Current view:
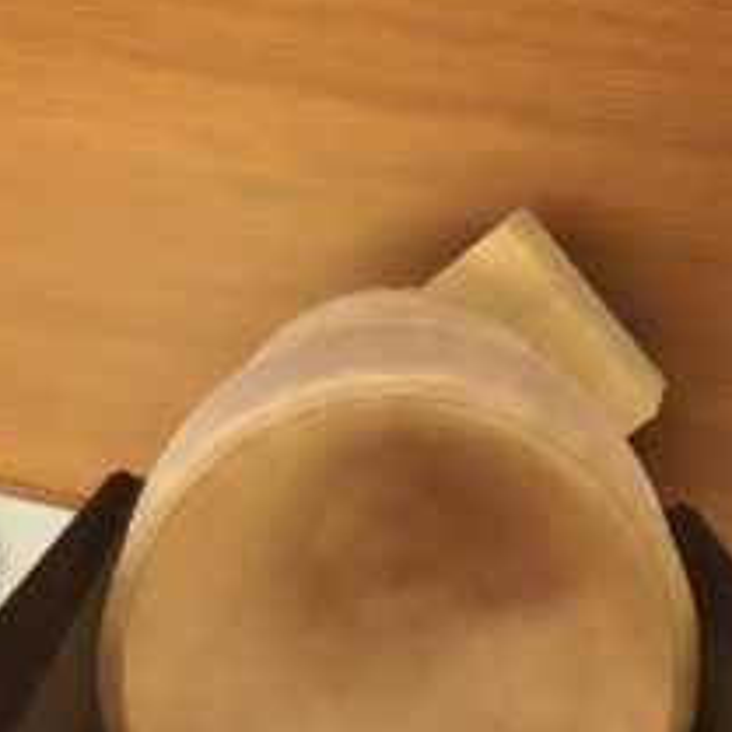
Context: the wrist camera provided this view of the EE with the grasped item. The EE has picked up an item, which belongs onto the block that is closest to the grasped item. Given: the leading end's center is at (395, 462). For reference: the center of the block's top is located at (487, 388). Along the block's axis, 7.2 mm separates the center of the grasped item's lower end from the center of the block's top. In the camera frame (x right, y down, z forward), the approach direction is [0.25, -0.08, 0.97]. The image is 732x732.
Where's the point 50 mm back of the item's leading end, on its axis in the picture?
(398, 638)
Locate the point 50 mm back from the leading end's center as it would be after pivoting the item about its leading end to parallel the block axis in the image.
(240, 640)
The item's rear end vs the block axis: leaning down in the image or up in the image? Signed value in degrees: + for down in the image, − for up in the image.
-1
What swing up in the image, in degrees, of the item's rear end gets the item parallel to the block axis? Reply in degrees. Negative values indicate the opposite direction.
-1
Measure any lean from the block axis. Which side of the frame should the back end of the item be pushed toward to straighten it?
Left
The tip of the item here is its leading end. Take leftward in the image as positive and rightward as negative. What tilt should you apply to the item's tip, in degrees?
-15°
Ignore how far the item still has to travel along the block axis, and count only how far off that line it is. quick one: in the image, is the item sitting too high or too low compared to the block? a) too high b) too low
b
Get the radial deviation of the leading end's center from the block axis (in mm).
12.0 mm
